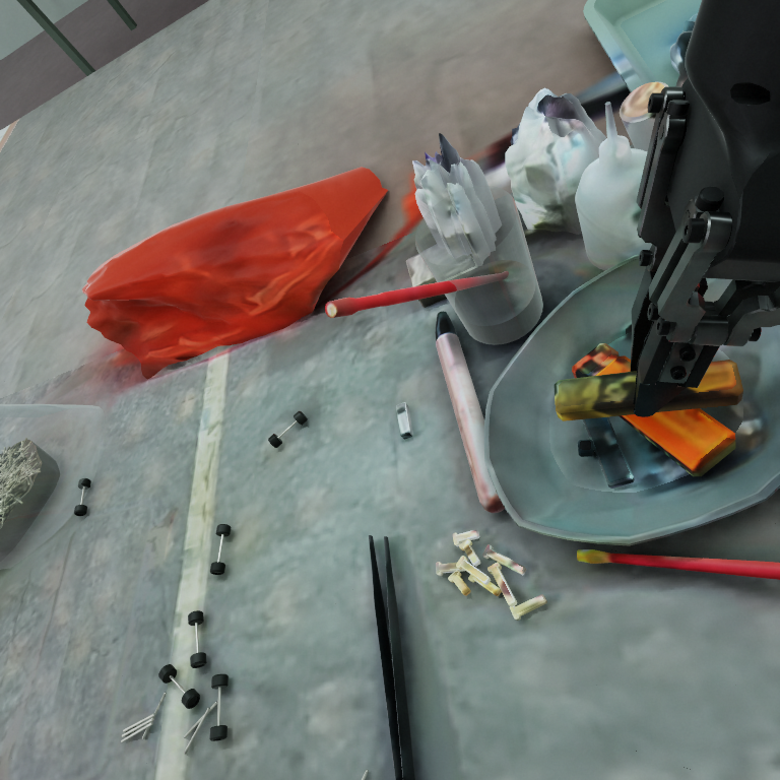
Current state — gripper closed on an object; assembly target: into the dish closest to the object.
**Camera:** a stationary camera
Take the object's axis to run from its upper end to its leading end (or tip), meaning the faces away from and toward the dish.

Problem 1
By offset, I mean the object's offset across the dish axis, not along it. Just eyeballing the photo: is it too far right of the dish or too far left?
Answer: It's too far right.

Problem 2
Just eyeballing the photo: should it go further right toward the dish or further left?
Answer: It should go further left.

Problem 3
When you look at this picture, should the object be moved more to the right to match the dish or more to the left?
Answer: left

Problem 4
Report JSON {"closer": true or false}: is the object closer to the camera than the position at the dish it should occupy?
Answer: {"closer": true}

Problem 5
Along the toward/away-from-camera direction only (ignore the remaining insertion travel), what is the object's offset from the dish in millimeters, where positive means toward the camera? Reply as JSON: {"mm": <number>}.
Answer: {"mm": 8.8}

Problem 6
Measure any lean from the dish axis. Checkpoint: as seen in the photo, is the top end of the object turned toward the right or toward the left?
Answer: right

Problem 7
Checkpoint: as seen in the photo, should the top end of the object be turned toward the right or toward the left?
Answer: left
